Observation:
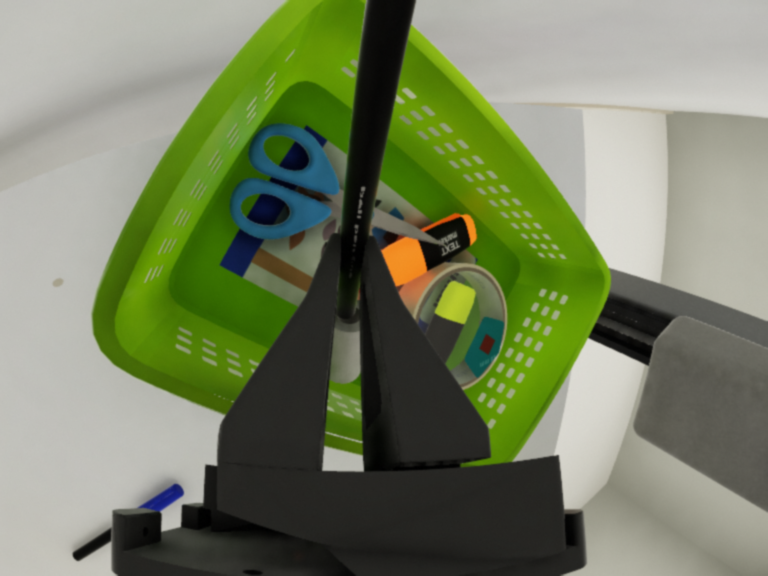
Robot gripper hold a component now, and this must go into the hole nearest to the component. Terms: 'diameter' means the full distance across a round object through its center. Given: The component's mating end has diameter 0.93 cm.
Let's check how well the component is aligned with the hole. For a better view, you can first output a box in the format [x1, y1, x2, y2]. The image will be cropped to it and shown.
[270, 230, 390, 350]
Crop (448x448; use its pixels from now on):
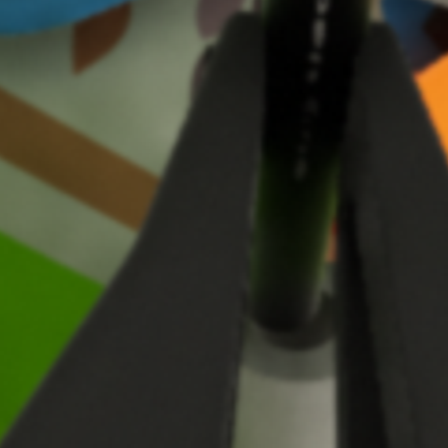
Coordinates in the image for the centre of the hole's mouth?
(294, 314)
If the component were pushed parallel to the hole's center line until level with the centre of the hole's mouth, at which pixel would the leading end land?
(278, 307)
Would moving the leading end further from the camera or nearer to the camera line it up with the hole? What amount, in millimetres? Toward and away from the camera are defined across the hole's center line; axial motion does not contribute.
0.8 mm nearer
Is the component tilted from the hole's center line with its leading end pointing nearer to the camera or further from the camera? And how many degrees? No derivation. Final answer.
14.7° further
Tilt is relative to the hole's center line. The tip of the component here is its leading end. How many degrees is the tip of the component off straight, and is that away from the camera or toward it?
14.7°, away from the camera
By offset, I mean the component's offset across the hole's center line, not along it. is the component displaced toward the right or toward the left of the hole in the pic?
toward the left
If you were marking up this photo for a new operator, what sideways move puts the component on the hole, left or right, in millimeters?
Right, 2.0 mm
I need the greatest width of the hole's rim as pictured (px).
93
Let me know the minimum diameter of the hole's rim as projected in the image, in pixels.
70
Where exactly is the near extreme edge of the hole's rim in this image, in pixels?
(289, 350)
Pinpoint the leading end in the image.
(279, 300)
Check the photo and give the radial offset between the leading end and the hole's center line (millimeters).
2.2
